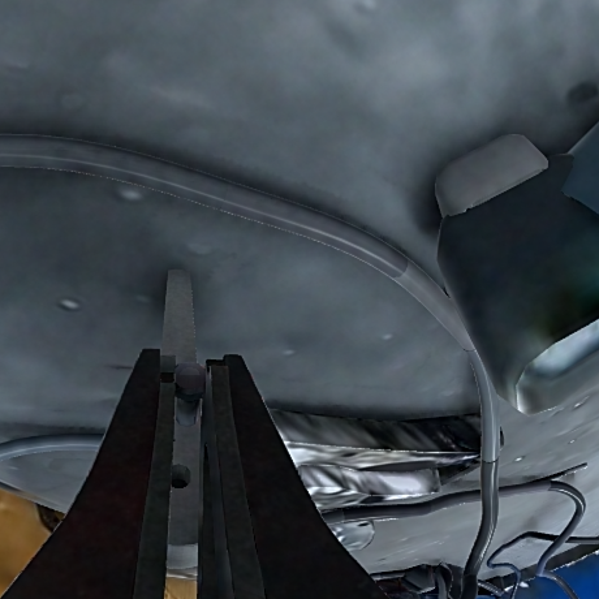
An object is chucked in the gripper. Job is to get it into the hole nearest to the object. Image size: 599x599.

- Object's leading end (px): (186, 418)
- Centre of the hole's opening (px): (178, 476)
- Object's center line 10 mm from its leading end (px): (188, 386)
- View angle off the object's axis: 33°
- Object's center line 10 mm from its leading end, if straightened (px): (189, 389)
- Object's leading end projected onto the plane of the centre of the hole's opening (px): (181, 475)
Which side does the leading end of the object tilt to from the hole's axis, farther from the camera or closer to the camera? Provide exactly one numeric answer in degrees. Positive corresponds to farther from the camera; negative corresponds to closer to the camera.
-3
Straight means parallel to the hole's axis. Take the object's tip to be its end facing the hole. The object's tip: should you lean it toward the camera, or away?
away
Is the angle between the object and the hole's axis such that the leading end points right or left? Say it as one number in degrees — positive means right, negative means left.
1
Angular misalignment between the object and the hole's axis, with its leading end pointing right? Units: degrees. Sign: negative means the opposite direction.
1
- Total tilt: 3°
